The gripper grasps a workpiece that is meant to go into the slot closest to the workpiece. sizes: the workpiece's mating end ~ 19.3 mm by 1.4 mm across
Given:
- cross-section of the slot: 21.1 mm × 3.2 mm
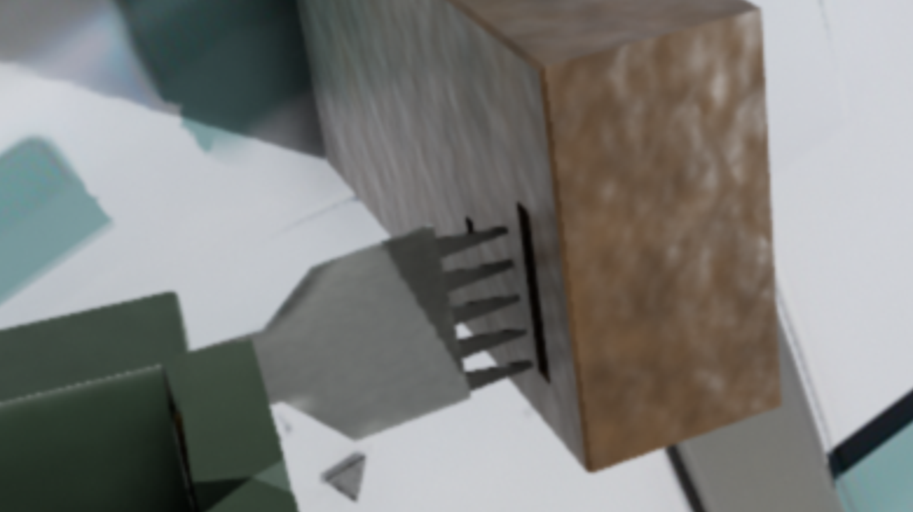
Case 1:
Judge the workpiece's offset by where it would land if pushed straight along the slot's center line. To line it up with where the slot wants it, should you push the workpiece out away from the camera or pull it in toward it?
Pull in
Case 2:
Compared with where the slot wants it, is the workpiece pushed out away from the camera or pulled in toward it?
Pushed out
